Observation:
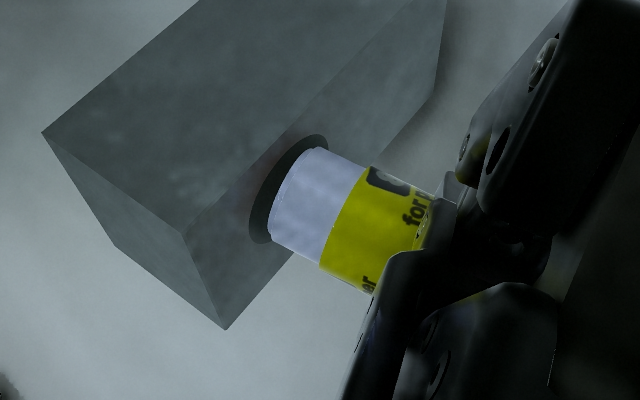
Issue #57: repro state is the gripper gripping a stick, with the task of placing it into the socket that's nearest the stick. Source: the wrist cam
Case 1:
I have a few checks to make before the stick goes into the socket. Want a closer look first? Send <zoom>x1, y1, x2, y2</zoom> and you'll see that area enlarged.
<zoom>60, 40, 400, 380</zoom>
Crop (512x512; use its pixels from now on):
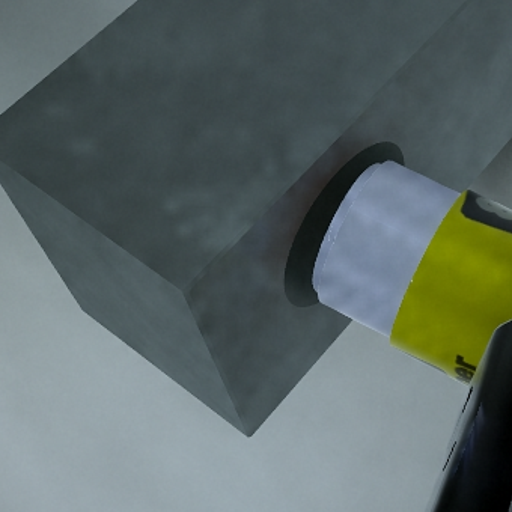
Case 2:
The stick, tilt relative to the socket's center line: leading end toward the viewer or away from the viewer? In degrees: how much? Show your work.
If it were straight, the stick would be seen about 67° from end-on
It's seen about 77° from end-on
Its back end leans 77 - 67 = 10° away from the viewer, so its leading end points toward the viewer
Answer: Toward, 10 degrees
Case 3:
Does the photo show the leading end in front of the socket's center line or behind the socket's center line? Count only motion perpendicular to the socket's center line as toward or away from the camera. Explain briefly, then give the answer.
Leading end at (346, 226), socket at (347, 226)
Gap along the axis ≈ 4.1 mm
Pushed straight in, it lands at (327, 214)
Its miss has a component of 22.4 px toward the viewer
Scale that way ≈ 2.3 px/mm
Offset = 22.4 / 2.3 = 9.7 mm
Answer: In front
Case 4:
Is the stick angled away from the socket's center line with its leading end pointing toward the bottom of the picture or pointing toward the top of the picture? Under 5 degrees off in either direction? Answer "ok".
Down
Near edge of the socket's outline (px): (312, 204)
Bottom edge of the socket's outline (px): (295, 306)
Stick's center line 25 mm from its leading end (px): (478, 292)
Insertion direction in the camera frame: [-0.79, -0.50, 0.35]
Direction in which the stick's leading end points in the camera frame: [-0.88, -0.44, 0.17]
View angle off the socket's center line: 67 degrees
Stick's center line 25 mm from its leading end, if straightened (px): (466, 303)
